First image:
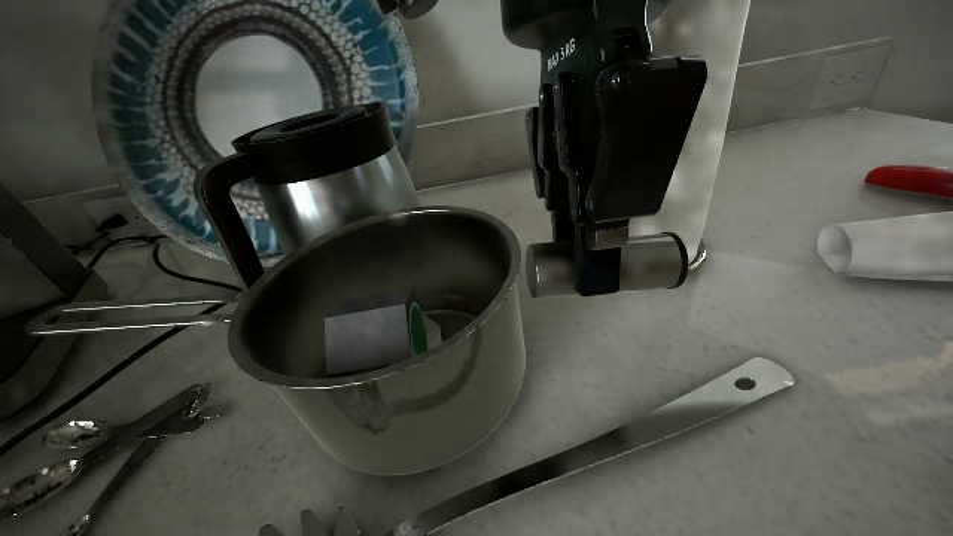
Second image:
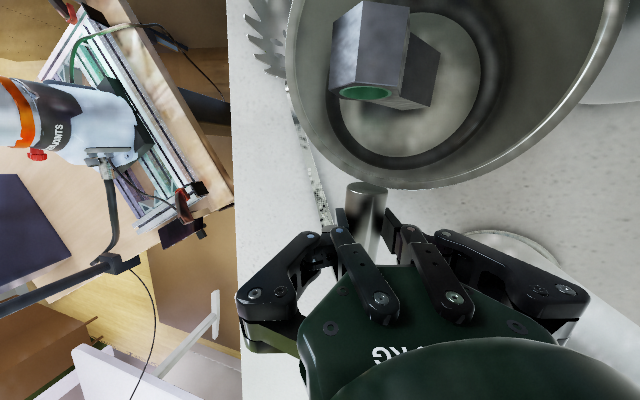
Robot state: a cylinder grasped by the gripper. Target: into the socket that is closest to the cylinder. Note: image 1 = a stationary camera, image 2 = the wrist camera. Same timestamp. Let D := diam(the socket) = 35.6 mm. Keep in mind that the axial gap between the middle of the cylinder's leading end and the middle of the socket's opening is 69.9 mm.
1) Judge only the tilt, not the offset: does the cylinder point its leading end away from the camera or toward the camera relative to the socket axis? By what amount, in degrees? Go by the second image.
Toward, 6.7°

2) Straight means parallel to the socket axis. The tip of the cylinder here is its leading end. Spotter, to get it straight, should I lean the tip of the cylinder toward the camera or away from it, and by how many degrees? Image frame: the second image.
Away from the camera, 6.7°

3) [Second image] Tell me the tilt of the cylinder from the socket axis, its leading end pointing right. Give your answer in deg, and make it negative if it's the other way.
-0.1

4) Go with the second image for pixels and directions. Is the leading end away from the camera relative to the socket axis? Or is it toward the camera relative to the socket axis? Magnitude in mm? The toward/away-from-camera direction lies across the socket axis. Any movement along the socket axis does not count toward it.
Toward, 24.0 mm

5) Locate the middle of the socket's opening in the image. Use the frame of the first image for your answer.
[419, 335]

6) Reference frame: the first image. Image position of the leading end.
[530, 271]

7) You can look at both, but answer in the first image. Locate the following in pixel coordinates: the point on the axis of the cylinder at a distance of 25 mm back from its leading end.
[573, 267]

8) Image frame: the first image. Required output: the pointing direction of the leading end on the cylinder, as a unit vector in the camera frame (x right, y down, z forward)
[-1.00, 0.08, -0.02]

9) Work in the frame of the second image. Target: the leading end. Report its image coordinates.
[367, 187]

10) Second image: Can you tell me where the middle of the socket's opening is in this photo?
[364, 93]

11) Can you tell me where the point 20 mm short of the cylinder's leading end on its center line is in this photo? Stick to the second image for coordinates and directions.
[364, 211]

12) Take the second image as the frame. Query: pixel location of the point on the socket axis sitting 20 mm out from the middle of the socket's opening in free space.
[361, 120]

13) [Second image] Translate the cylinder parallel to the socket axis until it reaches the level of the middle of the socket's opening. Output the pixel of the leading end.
[380, 84]

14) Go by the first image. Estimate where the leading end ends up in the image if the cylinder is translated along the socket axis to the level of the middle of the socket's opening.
[410, 292]

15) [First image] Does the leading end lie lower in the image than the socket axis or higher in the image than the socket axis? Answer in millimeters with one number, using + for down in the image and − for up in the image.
-25.6

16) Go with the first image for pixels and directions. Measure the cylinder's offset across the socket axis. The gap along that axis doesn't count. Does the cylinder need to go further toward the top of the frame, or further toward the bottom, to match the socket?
Further toward the bottom
